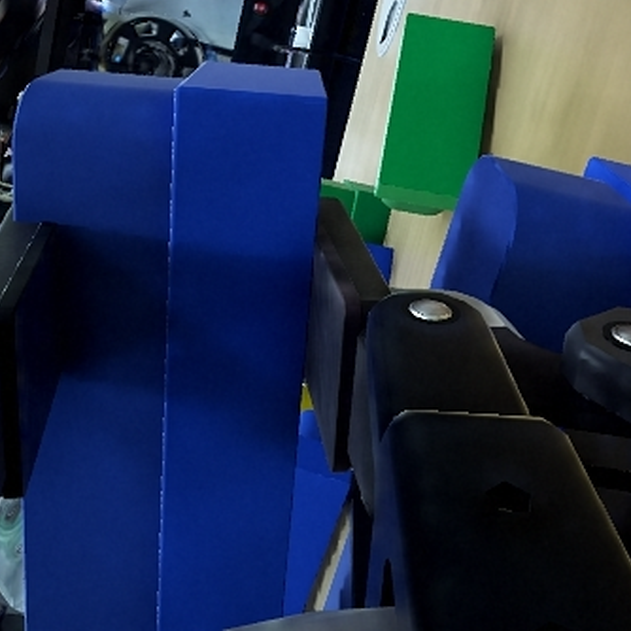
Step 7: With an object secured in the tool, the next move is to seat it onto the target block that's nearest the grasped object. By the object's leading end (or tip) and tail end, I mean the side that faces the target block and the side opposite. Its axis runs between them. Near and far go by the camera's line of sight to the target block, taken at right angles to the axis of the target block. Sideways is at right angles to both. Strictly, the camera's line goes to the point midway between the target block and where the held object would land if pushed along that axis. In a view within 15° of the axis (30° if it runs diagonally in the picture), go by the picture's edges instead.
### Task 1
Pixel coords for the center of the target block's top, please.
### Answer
(388, 485)
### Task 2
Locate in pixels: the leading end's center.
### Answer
(290, 457)
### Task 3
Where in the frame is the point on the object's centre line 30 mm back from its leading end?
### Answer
(110, 448)
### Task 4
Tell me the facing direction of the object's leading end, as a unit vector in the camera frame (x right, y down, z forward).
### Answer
[1.00, 0.07, 0.06]
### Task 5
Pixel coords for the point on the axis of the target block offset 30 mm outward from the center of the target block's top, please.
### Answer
(223, 455)
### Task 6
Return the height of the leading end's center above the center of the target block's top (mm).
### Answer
19 mm
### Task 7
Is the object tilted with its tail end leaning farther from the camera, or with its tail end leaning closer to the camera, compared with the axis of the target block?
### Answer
Farther
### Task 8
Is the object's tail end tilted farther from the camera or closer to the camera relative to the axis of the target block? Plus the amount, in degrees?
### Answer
Farther, 5.5°
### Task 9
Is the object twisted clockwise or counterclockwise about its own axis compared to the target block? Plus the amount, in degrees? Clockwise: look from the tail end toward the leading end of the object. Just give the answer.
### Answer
Counterclockwise, 3.9°
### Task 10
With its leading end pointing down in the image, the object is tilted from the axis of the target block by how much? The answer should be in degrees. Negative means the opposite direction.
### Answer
-6.9
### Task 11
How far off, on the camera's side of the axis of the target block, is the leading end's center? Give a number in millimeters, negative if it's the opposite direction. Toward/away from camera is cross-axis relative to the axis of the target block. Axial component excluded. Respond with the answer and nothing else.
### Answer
+6
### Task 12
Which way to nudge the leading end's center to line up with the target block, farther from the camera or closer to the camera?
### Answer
Farther
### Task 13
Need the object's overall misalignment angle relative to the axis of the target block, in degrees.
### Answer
8.9°
